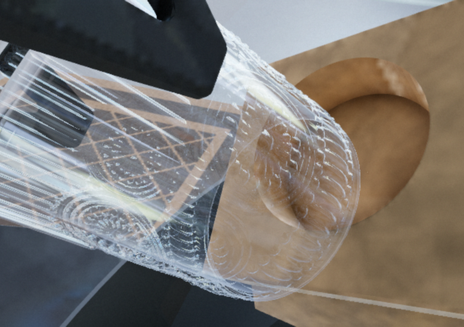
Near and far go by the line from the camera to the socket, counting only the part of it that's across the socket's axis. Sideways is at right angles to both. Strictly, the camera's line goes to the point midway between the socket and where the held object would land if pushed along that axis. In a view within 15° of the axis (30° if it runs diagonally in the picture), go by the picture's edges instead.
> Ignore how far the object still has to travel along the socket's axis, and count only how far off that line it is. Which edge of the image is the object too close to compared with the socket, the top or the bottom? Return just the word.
bottom

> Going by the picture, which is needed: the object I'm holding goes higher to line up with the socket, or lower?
higher

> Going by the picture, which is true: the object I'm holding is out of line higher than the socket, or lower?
lower

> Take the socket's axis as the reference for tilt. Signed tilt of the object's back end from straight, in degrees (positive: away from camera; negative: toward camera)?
+5°

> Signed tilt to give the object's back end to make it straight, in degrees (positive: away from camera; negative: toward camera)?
-5°

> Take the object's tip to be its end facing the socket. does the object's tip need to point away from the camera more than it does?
yes
